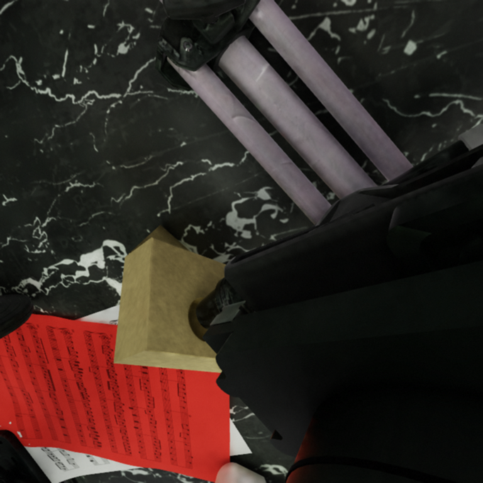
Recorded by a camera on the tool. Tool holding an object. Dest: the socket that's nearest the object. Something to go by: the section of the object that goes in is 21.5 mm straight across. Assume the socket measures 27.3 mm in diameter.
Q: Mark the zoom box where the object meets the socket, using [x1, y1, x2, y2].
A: [150, 270, 250, 370]
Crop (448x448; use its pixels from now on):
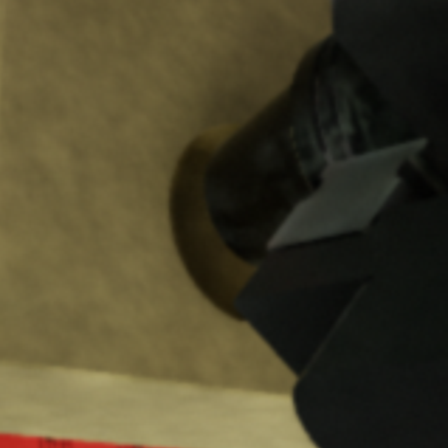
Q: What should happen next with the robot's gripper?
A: Tilt the object's back end 2 degrees toward the bottom of the picture and 4 degrees to the near side, pivoting on its leading end. Shift the object 2.1 mm toward the bottom of the picture. Then push it straight in.
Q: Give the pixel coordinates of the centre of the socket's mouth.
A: (250, 221)
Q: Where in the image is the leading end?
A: (247, 205)
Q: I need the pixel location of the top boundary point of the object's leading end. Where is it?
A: (221, 143)
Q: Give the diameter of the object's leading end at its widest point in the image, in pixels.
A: 136 px
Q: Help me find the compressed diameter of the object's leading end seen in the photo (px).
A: 92 px
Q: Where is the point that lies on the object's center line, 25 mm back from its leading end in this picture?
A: (383, 139)
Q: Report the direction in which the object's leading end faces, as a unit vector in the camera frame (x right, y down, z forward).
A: [-0.73, 0.44, 0.52]
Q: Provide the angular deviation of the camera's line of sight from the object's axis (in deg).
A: 48 degrees
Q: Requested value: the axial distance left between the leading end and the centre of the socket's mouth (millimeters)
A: 1.6 mm
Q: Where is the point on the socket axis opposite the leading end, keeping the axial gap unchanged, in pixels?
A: (258, 218)
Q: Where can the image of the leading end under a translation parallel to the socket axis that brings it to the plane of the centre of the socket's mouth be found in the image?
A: (240, 209)
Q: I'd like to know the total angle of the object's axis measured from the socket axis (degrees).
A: 4 degrees
